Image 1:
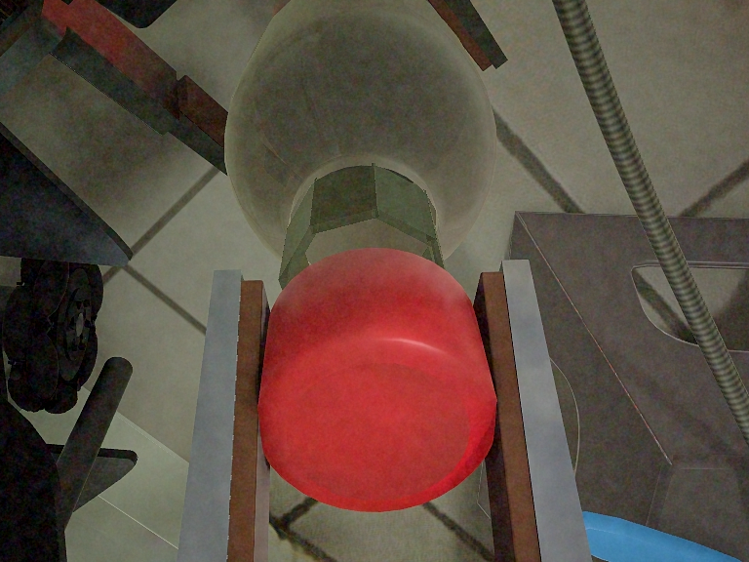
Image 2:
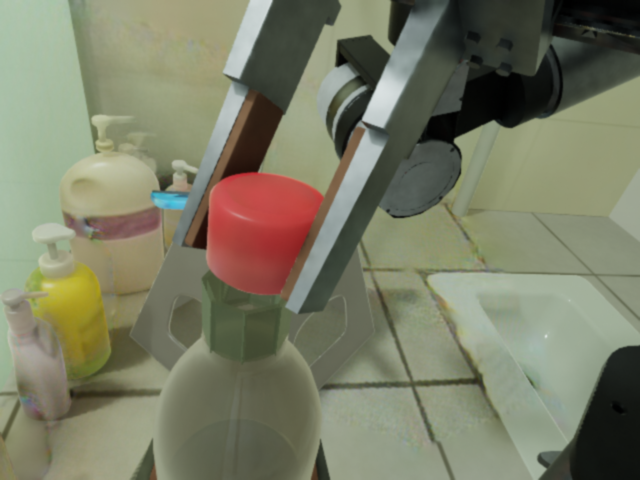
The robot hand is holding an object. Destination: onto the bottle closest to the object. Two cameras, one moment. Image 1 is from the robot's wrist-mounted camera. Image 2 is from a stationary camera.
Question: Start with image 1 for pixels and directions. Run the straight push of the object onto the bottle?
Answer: No. Swing the object's tail end 4 deg closer to the camera, pivoting on its leading end. Move the object 0.8 mm left and 6.3 mm closer to the camera. Then slide it straight on.
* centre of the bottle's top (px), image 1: [366, 289]
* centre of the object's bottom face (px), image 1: [372, 331]
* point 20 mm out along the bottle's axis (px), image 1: [367, 364]
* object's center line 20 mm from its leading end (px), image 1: [377, 420]
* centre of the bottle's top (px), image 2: [249, 281]
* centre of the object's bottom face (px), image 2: [262, 264]
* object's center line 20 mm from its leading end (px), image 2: [270, 203]
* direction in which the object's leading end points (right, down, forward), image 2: [-0.17, 0.85, 0.50]
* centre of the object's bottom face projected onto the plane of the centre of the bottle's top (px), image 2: [261, 269]
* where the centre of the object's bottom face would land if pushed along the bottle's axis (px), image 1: [371, 325]
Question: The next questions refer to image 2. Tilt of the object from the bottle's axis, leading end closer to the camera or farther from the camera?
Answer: closer
